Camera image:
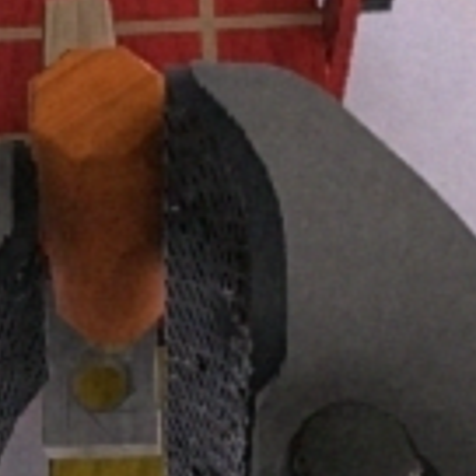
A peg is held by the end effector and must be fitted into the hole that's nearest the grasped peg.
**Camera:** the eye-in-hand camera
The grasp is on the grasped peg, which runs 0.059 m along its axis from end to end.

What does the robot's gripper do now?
Tilt the peg's top 4° to the left and 5° toward the viewer, pivoting on its bottom. Move the peg 3.5 mm to the left and 1.0 mm toward the viewer. Then slide it straight in.

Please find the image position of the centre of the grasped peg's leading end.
(114, 341)

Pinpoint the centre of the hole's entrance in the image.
(99, 380)

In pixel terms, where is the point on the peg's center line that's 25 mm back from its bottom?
(108, 258)

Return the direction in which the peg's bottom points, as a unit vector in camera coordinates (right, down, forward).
[0.05, 0.61, 0.79]

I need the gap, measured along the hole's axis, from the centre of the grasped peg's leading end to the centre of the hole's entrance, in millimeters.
11.8

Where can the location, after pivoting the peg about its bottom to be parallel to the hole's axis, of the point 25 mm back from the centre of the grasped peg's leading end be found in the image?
(98, 278)

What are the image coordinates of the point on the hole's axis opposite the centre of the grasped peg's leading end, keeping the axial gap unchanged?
(91, 356)

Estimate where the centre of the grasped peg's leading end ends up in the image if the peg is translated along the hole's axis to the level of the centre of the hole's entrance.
(121, 366)
